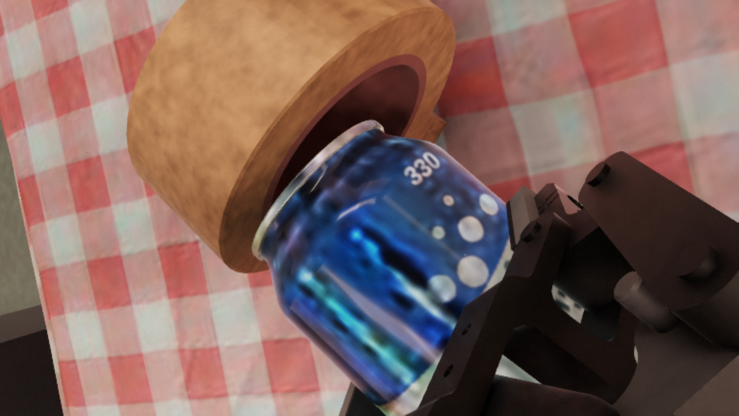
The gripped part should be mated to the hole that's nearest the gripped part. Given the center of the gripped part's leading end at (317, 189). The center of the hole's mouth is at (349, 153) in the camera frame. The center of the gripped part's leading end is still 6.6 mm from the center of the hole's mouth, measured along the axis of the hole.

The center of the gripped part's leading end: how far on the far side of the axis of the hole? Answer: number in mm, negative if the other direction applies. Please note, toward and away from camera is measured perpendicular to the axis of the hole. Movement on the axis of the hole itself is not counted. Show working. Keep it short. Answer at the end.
Leading end at (317, 189), hole at (349, 153)
Gap along the axis ≈ 6.6 mm
Pushed straight in, it lands at (301, 175)
Its miss has a component of 20.6 px to the near side
Scale that way ≈ 1.17 px/mm
Offset = 20.6 / 1.17 = 17.6 mm
Answer: -17.6
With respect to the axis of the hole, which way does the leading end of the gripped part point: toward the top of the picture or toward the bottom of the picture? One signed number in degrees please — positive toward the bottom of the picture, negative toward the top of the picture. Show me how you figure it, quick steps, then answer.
Leading end at (317, 189)
50 mm back along its center line: (442, 303)
If it were straight, that would be at (442, 302)
The difference has a component of 1.9 px toward the bottom of the picture
At about 3.53 px/mm, that's 1.9 / 3.53 = 0.5 mm
Its rear end leans asin(0.5 / 50) = 1° that way, so its leading end points toward the top of the picture
Answer: -1
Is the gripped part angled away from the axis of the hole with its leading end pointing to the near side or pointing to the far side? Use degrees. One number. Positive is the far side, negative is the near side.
-7
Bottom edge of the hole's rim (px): (280, 231)
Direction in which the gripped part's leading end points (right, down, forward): [-0.73, -0.66, 0.15]
